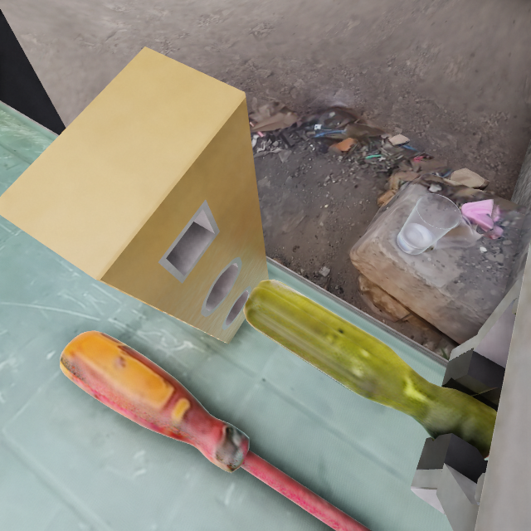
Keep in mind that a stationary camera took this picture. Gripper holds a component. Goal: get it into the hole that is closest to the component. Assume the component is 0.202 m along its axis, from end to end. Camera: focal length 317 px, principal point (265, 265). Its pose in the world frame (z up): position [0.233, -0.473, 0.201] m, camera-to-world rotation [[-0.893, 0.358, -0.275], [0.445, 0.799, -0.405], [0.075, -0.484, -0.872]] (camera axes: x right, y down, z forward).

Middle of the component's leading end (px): (253, 296)
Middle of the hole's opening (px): (222, 287)
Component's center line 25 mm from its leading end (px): (314, 333)
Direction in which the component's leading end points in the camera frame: [-0.84, -0.48, 0.25]
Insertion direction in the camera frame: [-0.85, -0.49, 0.20]
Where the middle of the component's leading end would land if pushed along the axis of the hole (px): (221, 276)
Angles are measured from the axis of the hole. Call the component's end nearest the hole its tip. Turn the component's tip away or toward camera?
toward
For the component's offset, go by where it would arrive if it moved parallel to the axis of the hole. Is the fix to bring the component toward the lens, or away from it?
Away from the lens, 9.2 mm.
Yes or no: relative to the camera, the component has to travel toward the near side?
No
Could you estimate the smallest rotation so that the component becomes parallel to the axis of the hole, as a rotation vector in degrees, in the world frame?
[-2, -1, 1]
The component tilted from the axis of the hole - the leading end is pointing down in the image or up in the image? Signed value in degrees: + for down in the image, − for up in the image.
0
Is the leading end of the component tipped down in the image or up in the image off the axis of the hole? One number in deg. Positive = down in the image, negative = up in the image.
0
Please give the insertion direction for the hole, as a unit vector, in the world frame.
[0.52, -0.85, 0.00]
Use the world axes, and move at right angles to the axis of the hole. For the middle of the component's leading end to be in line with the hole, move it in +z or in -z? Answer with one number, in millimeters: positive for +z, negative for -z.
-9.7
